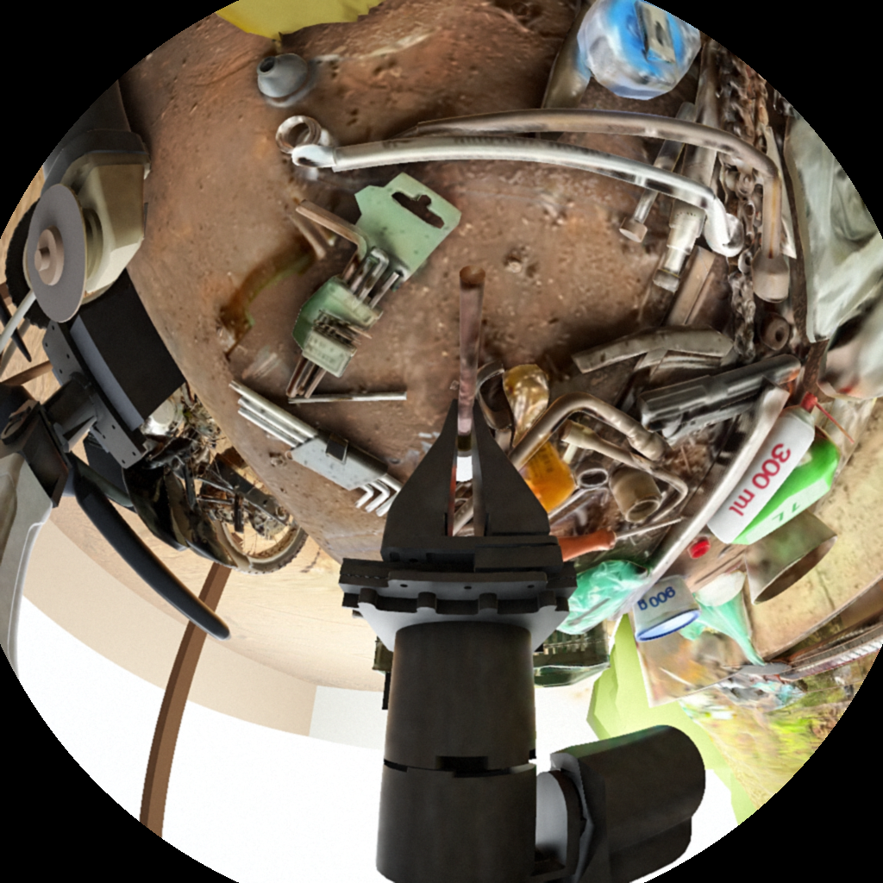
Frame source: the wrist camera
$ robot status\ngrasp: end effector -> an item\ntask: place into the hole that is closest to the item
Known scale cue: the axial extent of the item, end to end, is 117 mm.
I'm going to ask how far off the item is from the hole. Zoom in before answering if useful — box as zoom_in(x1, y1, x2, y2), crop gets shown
zoom_in(400, 380, 500, 480)
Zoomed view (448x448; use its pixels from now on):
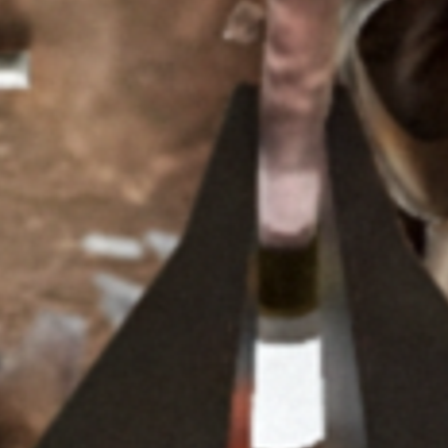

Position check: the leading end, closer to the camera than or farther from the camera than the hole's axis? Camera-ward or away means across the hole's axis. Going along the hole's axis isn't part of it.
Farther

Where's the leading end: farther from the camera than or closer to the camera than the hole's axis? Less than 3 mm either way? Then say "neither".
Farther

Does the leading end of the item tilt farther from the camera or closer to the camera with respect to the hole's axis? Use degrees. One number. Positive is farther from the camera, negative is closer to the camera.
4

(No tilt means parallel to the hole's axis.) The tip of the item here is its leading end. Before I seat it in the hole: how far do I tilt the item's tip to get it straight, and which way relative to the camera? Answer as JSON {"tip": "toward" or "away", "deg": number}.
{"tip": "toward", "deg": 4}

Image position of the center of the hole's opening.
x=282, y=264

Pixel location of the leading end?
x=285, y=226

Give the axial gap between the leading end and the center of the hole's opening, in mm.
1.6 mm

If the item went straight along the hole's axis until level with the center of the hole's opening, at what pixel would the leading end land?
x=284, y=231

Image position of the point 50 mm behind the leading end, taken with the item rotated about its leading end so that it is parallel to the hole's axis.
x=294, y=10

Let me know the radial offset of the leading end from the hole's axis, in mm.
4.7 mm

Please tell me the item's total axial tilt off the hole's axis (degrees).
4°
